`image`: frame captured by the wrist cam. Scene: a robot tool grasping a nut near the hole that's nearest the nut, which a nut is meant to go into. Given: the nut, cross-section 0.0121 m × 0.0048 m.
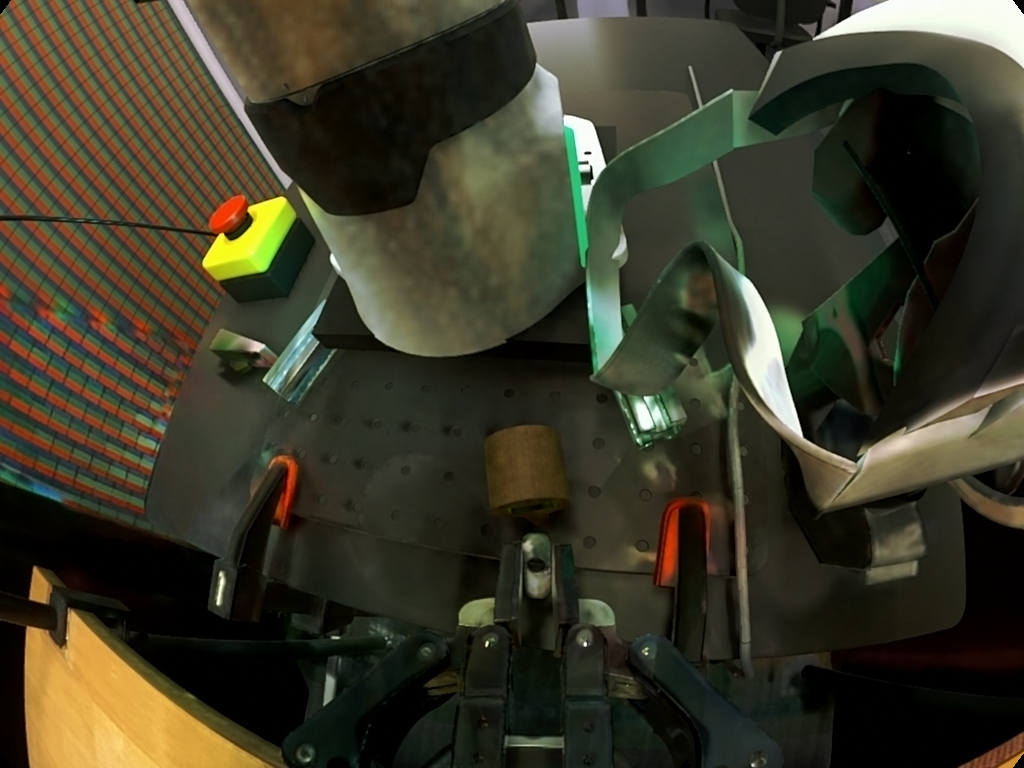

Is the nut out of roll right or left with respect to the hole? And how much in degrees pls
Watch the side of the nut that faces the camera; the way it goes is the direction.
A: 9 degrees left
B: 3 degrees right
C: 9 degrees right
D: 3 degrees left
C

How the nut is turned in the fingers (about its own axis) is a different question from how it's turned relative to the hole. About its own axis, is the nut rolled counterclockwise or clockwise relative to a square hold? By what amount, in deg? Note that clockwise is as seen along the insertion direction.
Clockwise, 1 degree

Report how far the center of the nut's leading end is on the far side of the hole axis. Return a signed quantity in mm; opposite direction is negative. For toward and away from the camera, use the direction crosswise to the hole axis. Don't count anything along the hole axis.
3.7

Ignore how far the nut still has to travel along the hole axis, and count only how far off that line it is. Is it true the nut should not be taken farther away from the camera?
Yes

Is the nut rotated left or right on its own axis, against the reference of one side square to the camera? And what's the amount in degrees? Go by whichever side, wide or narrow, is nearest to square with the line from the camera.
Right, 2 degrees

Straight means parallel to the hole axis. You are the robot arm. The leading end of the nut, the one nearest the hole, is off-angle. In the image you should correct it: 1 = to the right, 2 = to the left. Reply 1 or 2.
2

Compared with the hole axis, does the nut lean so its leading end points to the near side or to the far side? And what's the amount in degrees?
Near side, 2 degrees

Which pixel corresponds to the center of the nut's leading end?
(535, 533)

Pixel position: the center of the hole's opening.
(531, 508)

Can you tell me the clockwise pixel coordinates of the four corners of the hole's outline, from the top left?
(506, 508), (552, 501), (554, 507), (511, 513)

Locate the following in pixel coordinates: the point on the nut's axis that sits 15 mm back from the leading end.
(536, 570)

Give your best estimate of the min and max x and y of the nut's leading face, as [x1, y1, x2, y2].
[522, 532, 549, 534]

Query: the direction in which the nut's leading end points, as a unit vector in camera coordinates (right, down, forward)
[-0.01, -0.89, 0.45]

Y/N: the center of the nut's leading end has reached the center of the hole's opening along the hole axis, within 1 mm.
No

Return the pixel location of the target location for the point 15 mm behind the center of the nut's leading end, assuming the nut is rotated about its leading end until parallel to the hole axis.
(540, 570)

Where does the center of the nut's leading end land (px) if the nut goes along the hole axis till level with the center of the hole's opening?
(532, 510)
